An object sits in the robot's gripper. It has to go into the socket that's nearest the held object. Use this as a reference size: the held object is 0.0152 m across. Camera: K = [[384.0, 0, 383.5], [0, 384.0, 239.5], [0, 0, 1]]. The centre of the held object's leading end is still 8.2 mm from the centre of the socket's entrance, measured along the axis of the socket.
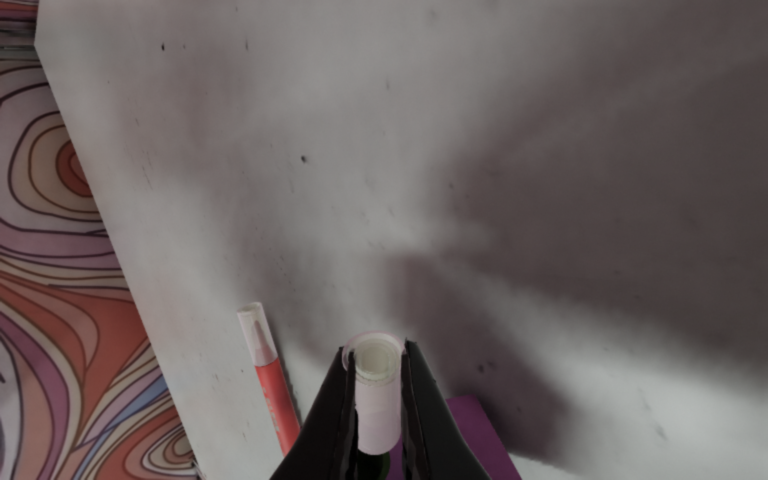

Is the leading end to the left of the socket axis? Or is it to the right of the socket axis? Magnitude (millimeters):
Right, 6.1 mm
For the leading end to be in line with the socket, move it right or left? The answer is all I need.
Left
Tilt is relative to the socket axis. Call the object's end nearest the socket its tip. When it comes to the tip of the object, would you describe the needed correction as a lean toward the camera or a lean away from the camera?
Toward
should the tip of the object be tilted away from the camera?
no
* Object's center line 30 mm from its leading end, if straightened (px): (374, 346)
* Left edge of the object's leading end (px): (349, 428)
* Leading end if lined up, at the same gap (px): (354, 442)
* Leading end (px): (375, 427)
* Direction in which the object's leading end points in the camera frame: [-0.01, 0.77, 0.64]
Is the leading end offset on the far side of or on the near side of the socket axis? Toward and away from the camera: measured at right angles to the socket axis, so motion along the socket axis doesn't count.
Far side
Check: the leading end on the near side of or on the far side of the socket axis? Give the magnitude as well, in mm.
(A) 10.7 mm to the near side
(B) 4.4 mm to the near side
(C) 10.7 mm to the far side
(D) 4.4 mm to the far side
D
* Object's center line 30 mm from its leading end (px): (374, 370)
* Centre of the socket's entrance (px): (355, 461)
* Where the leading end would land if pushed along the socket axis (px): (375, 446)
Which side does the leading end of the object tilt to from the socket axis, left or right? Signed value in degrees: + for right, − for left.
0
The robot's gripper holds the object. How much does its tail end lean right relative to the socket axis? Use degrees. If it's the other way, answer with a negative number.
0
